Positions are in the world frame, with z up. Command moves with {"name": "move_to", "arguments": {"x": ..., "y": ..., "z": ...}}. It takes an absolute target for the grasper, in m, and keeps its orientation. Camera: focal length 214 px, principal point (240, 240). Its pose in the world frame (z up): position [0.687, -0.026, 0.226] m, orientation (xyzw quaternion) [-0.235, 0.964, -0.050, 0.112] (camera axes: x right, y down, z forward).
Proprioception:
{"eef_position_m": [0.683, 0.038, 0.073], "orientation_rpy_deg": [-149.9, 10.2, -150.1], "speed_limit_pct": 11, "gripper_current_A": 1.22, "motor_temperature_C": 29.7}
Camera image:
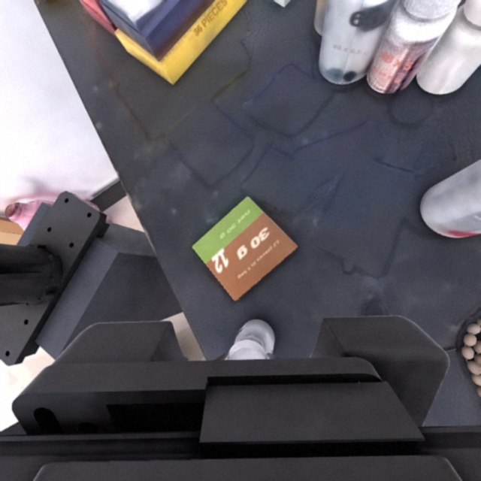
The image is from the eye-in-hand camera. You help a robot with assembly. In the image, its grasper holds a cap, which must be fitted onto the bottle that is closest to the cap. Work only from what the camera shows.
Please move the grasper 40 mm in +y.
{"name": "move_to", "arguments": {"x": 0.683, "y": 0.078, "z": 0.073}}
